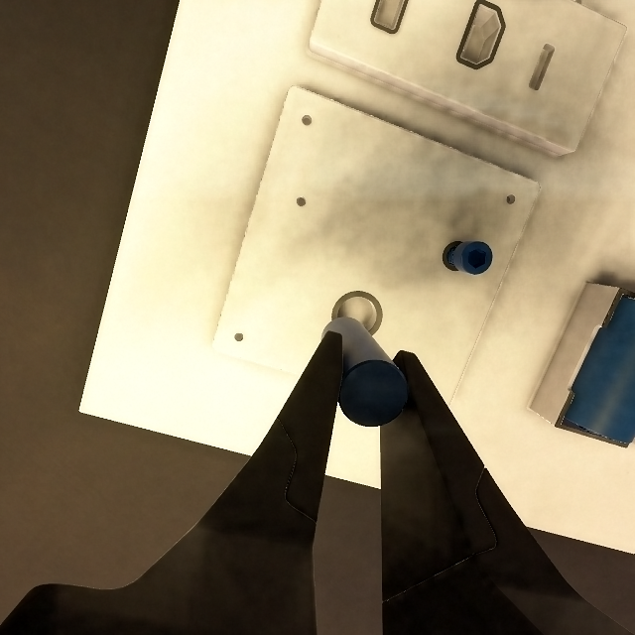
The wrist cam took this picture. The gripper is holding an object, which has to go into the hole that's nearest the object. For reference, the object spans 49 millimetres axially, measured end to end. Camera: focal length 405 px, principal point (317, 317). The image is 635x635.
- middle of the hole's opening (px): (357, 316)
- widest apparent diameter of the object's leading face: 47 px
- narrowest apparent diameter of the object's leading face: 45 px
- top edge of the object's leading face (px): (344, 316)
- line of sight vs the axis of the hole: 15.8°
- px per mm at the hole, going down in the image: 2.3
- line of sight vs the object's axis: 16.6°
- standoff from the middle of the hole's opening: 35.1 mm
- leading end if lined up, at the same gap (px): (375, 337)
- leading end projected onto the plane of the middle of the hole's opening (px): (332, 318)
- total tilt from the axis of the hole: 1.0°
